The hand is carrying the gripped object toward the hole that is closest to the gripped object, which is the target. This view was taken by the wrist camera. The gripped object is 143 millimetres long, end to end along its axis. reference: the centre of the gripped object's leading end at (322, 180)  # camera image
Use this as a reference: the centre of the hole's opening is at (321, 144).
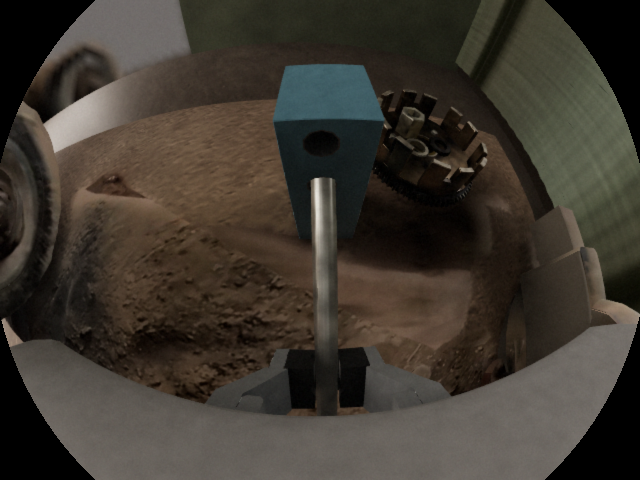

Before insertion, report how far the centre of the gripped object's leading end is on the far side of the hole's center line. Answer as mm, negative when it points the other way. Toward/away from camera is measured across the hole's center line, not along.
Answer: 0

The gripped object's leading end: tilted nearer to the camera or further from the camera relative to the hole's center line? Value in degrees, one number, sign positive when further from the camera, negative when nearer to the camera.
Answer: -22

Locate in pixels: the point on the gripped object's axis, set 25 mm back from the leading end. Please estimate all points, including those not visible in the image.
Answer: (324, 251)

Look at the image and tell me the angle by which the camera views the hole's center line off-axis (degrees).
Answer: 43

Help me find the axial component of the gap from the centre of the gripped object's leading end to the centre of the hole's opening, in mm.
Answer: 20

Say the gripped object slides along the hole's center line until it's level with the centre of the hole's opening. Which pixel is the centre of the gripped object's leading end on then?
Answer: (321, 143)

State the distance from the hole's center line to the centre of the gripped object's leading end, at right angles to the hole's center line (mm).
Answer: 0
